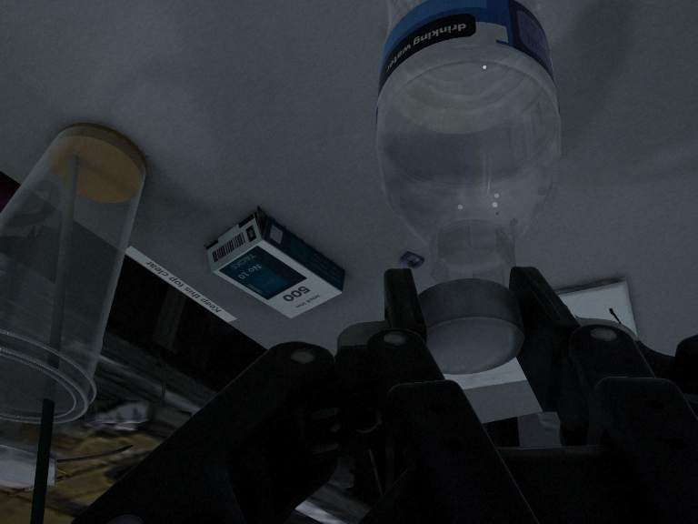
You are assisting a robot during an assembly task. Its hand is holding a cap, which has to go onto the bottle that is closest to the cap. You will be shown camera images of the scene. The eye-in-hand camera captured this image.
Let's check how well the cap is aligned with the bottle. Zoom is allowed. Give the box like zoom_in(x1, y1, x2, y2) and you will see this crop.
zoom_in(340, 170, 520, 350)
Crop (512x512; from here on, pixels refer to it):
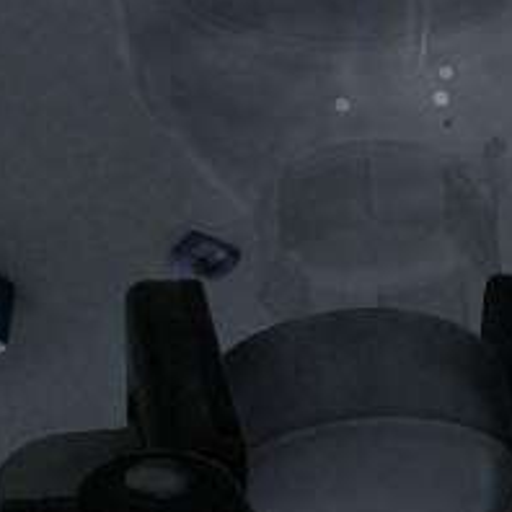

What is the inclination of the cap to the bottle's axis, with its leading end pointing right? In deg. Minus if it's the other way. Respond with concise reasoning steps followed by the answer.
Leading end at (345,396)
10 mm back along its center line: (359,489)
If it were straight, that would be at (348,488)
The difference has a component of 11.6 px right
At about 11.29 px/mm, that's 11.6 / 11.29 = 1.0 mm
Its tail end leans asin(1.0 / 10) = 6° that way, so its leading end points left
So: -6

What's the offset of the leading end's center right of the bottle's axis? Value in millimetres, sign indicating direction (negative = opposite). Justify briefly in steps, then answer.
Leading end at (345,396), bottle at (376,288)
Gap along the axis ≈ 15.6 mm
Pushed straight on, it lands at (341,264)
Its miss has a component of 34.4 px left
Scale that way ≈ 10.22 px/mm
Offset = 34.4 / 10.22 = 3.4 mm
So: -3.4

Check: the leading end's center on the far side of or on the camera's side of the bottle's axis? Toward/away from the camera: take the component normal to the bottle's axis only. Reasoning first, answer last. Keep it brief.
Leading end at (345,396), bottle at (376,288)
Gap along the axis ≈ 15.6 mm
Pushed straight on, it lands at (341,264)
Its miss has a component of 25.5 px towards the camera
Scale that way ≈ 6.12 px/mm
Offset = 25.5 / 6.12 = 4.2 mm
So: Camera's side
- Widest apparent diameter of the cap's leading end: 321 px
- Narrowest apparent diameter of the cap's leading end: 173 px
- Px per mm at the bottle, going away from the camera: 6.0
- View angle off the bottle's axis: 53°
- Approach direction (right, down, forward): [0.08, -0.79, 0.61]
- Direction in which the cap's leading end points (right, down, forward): [-0.02, -0.79, 0.61]
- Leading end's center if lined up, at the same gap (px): (382,419)
